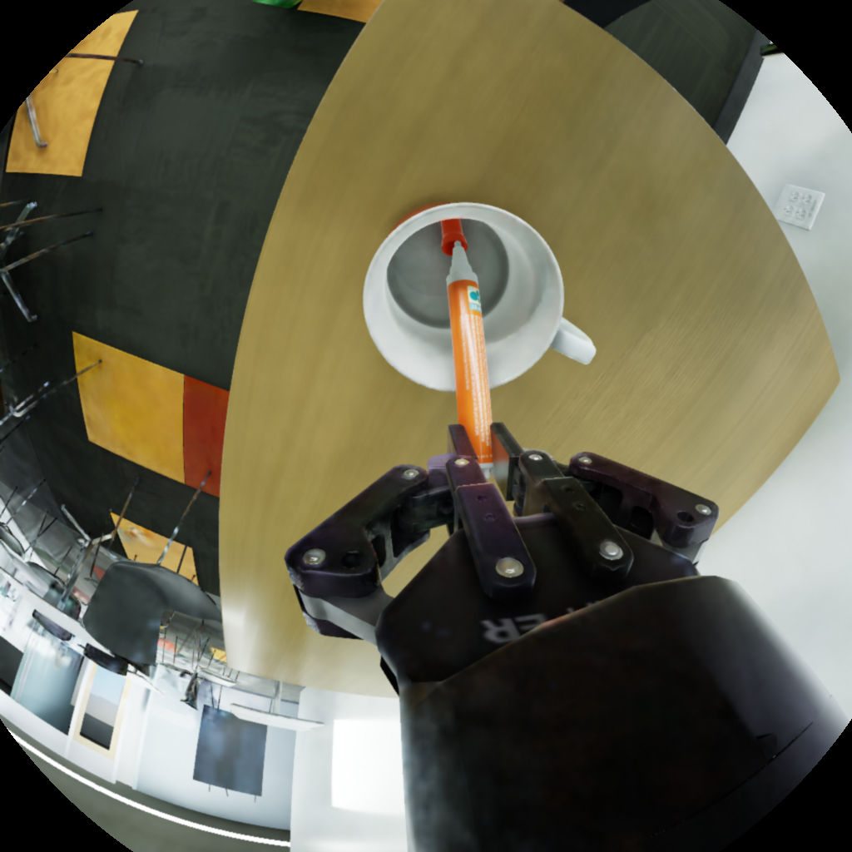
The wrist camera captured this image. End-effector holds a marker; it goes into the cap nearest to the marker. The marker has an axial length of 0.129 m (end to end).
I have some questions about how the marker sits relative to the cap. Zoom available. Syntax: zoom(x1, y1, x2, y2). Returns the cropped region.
zoom(400, 190, 500, 290)
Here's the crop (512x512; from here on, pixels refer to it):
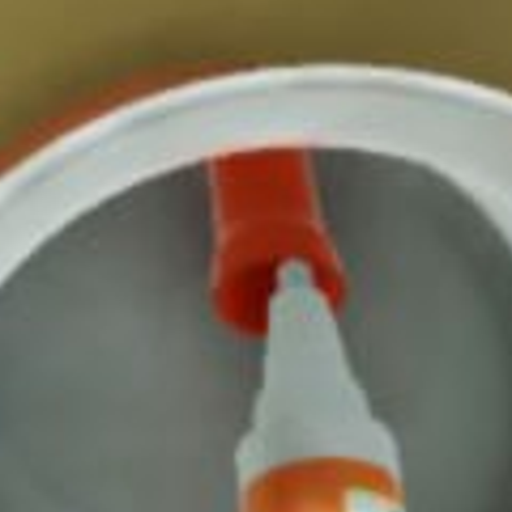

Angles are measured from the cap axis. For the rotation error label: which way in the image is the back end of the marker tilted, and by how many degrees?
Left, 2°

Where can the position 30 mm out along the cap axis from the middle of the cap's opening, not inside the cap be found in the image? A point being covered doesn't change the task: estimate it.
[309, 500]

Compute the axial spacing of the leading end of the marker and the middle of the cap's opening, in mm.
3.2 mm

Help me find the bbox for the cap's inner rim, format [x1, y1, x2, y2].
[224, 260, 335, 331]

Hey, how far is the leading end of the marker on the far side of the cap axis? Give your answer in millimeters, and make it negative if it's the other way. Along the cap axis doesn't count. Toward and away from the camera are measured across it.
-8.7

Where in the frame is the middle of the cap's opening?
[279, 296]

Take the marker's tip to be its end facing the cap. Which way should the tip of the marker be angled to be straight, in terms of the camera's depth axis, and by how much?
Away from the camera, 6°

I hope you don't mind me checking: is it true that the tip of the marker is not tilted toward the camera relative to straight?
No

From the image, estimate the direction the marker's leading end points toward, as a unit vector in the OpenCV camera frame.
[-0.06, -0.99, 0.12]

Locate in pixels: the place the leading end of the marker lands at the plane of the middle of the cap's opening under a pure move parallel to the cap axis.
[290, 245]

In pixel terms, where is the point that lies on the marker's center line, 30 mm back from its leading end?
[320, 493]

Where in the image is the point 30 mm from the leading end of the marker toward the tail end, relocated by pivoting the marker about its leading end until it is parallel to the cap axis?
[325, 475]

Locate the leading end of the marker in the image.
[293, 265]

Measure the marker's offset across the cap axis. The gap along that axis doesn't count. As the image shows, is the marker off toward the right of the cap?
Yes
